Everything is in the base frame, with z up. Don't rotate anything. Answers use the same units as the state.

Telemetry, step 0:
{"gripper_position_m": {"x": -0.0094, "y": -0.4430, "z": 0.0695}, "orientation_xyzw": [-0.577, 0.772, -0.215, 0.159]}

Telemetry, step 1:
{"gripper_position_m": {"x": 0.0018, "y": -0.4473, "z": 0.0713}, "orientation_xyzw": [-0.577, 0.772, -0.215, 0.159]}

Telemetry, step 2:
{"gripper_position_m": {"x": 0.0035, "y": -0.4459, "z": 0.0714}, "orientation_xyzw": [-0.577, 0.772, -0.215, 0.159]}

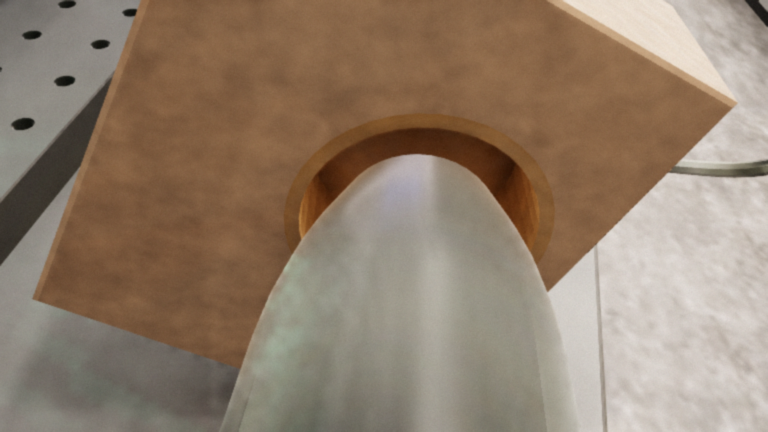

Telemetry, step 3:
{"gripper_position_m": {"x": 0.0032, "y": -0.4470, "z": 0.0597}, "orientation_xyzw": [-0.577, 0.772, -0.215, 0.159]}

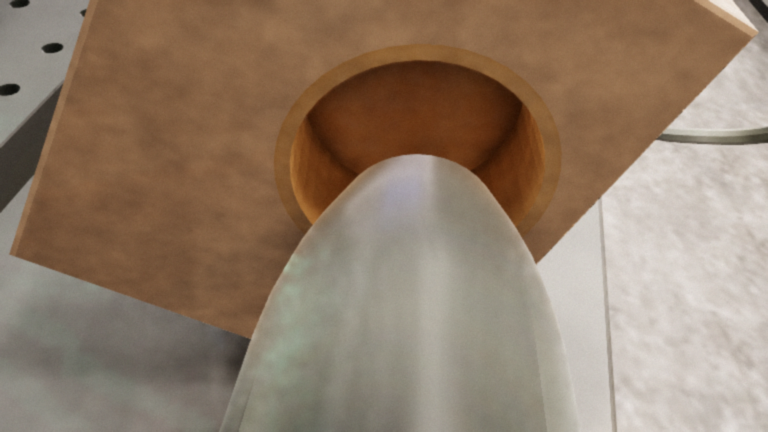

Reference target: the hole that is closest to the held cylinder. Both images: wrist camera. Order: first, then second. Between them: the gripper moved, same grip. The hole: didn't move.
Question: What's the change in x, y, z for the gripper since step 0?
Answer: {"x": 0.0126, "y": -0.0040, "z": -0.0098}
